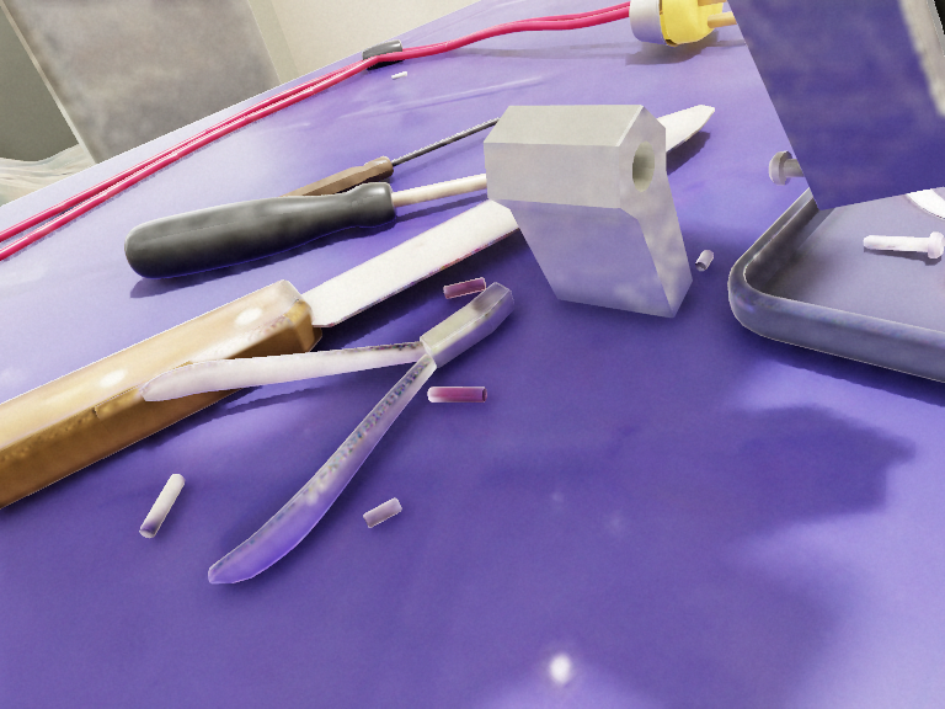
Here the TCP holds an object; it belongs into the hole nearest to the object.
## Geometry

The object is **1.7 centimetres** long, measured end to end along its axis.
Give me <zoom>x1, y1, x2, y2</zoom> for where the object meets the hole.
<zoom>500, 0, 870, 370</zoom>
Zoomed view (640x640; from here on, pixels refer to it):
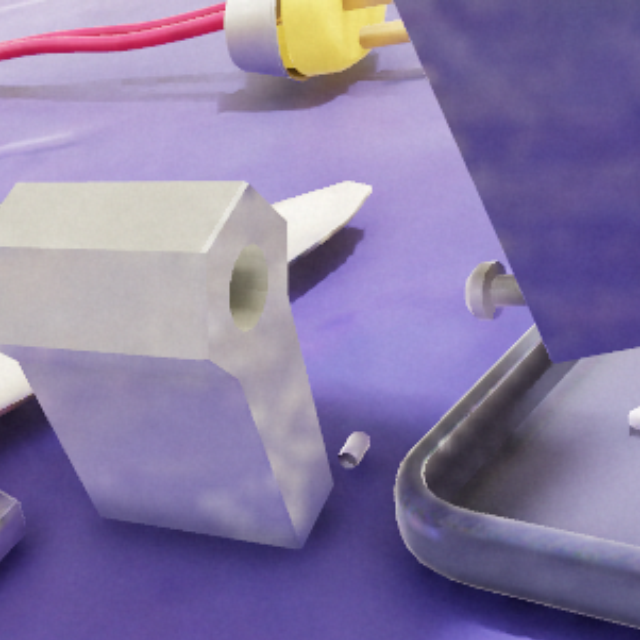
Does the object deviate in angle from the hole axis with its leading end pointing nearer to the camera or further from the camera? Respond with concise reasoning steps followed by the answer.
Leading end at [474, 291]
10 mm back along its center line: [585, 289]
If it were straight, that would be at [591, 295]
The difference has a component of 4.9 px nearer to the camera
At about 2.96 px/mm, that's 4.9 / 2.96 = 1.7 mm
Its back end leans asin(1.7 / 10) = 10° that way, so its leading end points further from the camera
So: Further
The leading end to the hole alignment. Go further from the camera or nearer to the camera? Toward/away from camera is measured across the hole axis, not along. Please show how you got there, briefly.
Leading end at [474, 291], hole at [249, 288]
Gap along the axis ≈ 25.8 mm
Pushed straight in, it lands at [218, 280]
Its miss has a component of 31.5 px nearer to the camera
Scale that way ≈ 4.38 px/mm
Offset = 31.5 / 4.38 = 7.2 mm
So: Further
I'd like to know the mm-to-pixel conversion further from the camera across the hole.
4.2
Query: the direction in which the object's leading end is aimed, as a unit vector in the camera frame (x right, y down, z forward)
[-0.68, -0.16, 0.72]
